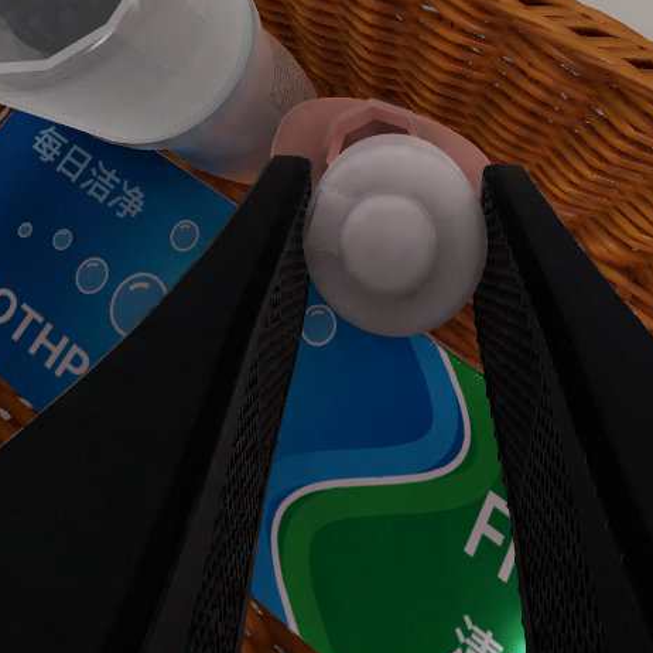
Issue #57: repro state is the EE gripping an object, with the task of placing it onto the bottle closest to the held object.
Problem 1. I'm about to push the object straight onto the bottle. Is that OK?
Not yet. Swing the object's tail end 14.2° toward the top of the picture, pivoting on its leading end. Shift the object 3 mm to the left and 9 mm toward the top of the picture. Then slide it straight on.
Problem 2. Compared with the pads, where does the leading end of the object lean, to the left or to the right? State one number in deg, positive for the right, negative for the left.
1.1
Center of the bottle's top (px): (376, 156)
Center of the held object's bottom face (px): (393, 214)
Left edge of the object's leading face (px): (314, 214)
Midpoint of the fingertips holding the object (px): (393, 205)
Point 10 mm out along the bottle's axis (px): (373, 149)
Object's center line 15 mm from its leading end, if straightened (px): (392, 212)
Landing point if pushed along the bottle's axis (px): (394, 215)
